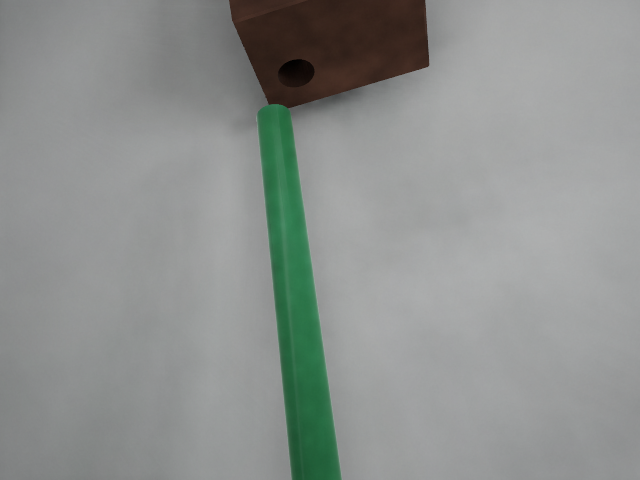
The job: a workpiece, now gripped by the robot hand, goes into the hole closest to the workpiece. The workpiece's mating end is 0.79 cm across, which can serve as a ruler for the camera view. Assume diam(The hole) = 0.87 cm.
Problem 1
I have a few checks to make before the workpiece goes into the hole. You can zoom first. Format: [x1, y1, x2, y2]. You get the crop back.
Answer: [180, 20, 360, 200]
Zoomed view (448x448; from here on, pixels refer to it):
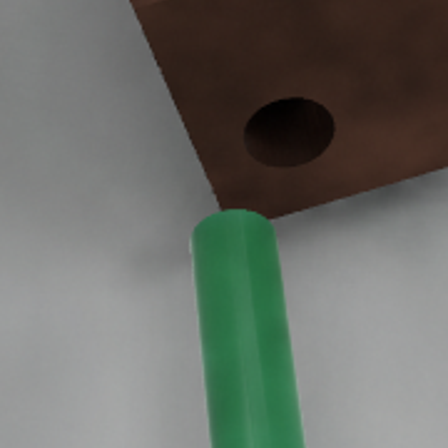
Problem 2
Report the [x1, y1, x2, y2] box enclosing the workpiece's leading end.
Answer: [189, 209, 276, 270]
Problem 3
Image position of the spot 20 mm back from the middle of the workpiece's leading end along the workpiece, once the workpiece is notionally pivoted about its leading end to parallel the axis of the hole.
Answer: (266, 420)
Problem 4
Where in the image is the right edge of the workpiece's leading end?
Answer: (276, 233)
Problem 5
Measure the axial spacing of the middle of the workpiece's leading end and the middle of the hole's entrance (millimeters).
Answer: 12 mm
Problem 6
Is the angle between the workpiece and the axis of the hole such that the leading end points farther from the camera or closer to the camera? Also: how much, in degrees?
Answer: farther, 1°
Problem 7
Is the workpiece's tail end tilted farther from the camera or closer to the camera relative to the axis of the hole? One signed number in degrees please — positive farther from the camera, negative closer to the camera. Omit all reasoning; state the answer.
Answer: -1
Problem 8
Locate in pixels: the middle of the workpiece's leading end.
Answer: (233, 240)
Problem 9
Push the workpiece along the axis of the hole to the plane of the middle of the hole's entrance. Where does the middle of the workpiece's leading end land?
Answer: (215, 144)
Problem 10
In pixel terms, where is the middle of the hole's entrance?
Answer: (289, 133)
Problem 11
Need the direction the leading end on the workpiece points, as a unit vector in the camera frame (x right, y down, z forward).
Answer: [-0.13, -0.85, 0.51]
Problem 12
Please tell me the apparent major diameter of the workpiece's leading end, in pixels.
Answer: 87 px
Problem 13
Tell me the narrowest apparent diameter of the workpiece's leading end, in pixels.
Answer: 61 px
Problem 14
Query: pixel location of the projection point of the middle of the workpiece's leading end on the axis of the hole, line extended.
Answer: (310, 229)
